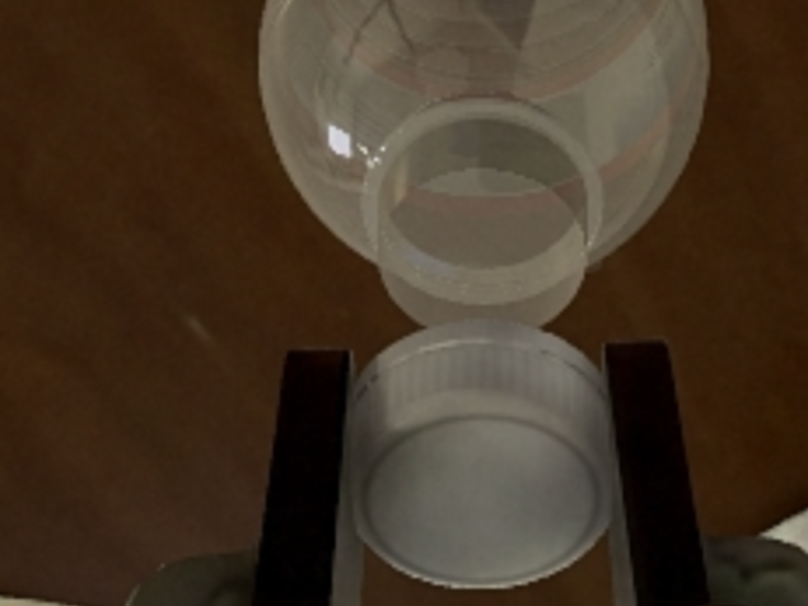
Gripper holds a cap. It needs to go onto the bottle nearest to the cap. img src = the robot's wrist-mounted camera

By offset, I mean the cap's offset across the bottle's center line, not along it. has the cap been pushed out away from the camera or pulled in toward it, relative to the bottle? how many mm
pushed out away from the camera, 4 mm
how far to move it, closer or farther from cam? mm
closer, 4 mm
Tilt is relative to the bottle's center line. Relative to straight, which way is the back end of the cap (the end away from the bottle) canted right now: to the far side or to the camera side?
Far side
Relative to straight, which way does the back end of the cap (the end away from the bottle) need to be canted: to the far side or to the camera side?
Camera side
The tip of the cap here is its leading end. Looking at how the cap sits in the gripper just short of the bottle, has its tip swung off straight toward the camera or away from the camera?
Its tip has swung 3° toward the camera.
